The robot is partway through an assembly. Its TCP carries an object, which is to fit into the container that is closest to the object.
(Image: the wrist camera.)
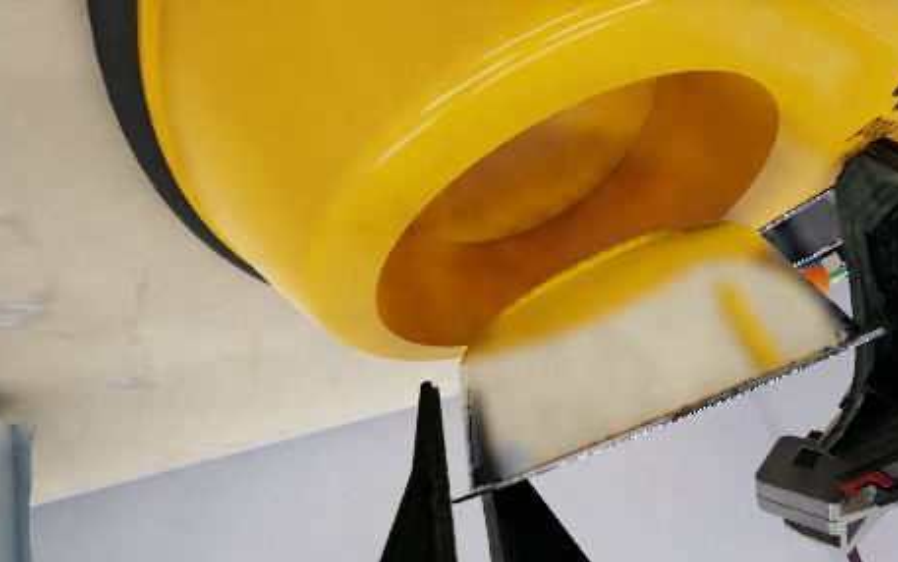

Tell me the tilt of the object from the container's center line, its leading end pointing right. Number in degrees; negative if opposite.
0
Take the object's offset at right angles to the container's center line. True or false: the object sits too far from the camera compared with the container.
True
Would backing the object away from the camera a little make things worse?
Yes
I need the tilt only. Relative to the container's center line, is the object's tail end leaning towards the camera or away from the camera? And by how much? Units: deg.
0°
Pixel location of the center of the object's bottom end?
(592, 309)
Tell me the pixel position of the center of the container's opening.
(569, 259)
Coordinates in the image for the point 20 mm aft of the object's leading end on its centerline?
(616, 361)
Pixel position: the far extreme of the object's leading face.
(604, 335)
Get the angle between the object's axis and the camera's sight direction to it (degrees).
75
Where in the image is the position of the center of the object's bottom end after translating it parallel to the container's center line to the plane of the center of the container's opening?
(575, 270)
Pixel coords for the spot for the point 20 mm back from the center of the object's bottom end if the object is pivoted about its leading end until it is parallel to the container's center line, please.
(616, 362)
